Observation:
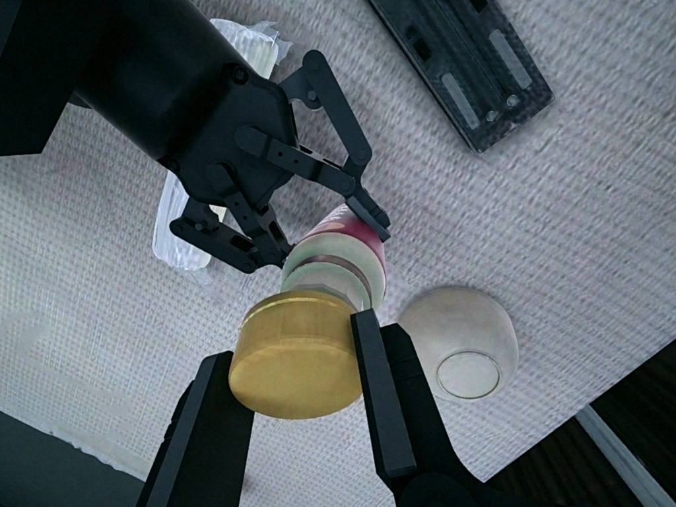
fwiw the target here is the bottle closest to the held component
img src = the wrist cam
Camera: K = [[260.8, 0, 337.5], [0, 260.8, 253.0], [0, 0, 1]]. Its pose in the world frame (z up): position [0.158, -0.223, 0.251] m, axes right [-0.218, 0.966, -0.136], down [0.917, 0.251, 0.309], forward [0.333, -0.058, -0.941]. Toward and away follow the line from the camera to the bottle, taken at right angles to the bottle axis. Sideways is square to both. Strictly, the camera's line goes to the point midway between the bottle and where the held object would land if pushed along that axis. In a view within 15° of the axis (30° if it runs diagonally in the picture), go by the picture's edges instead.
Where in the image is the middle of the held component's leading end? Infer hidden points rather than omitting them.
(302, 334)
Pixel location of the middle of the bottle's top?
(316, 326)
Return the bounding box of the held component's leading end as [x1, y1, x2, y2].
[241, 289, 361, 369]
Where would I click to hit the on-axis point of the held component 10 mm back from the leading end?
(301, 361)
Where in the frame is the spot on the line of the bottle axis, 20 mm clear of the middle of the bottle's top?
(301, 365)
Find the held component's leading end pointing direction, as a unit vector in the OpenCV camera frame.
[-0.07, -0.55, 0.83]
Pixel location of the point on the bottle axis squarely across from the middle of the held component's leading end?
(311, 340)
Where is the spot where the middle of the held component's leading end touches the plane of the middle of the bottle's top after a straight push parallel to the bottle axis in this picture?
(308, 321)
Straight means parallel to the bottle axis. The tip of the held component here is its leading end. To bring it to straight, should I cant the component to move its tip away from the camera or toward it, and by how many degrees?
Tip away from the camera, 10.4°
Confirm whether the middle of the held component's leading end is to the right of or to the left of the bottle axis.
Left
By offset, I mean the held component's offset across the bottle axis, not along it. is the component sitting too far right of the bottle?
no
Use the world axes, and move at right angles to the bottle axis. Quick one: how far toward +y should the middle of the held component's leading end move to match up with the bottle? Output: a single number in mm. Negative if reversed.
3.1
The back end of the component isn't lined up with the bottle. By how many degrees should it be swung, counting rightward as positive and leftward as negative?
-16.4°
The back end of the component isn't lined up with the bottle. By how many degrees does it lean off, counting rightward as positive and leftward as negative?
+16.4°
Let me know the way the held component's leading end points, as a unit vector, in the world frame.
[-0.21, -0.26, -0.94]
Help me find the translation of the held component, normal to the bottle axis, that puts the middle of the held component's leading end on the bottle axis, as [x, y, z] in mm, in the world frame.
[1.2, 3.1, 0.0]
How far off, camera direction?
0.7 mm too close to the camera.
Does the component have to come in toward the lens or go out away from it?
out
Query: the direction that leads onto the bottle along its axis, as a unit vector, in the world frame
[0.00, 0.00, -1.00]
